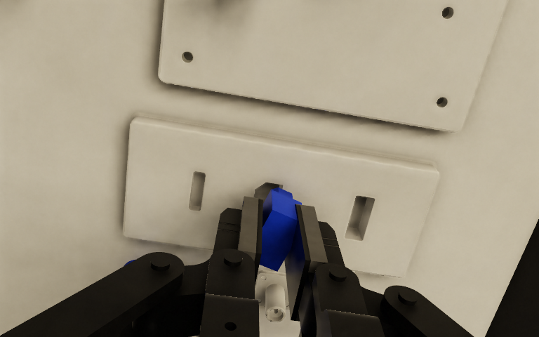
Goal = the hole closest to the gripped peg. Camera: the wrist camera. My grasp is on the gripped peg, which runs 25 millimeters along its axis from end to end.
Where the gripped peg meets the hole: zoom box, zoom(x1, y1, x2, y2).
zoom(220, 160, 340, 280)
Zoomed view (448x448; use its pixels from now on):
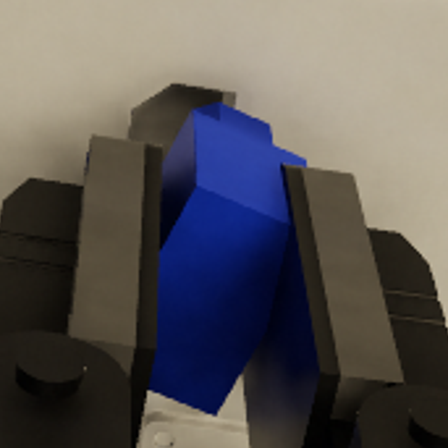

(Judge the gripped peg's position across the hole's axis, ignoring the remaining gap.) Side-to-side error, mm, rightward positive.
3 mm

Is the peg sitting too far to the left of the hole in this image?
No

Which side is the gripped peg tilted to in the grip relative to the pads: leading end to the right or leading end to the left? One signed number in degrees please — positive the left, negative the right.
0

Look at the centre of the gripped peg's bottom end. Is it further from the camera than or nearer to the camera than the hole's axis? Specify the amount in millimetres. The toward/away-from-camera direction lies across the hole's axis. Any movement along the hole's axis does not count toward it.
0 mm

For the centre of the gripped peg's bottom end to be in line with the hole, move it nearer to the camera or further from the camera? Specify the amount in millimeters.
0 mm

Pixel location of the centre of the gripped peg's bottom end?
(199, 174)

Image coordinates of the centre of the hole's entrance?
(171, 166)

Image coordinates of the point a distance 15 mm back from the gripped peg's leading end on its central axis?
(203, 246)

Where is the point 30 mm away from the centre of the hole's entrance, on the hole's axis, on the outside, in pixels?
(170, 324)

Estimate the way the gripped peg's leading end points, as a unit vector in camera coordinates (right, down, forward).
[-0.02, -0.39, 0.92]

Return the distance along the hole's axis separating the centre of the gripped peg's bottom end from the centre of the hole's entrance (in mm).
1

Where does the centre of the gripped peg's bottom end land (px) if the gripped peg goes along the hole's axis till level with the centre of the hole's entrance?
(199, 169)
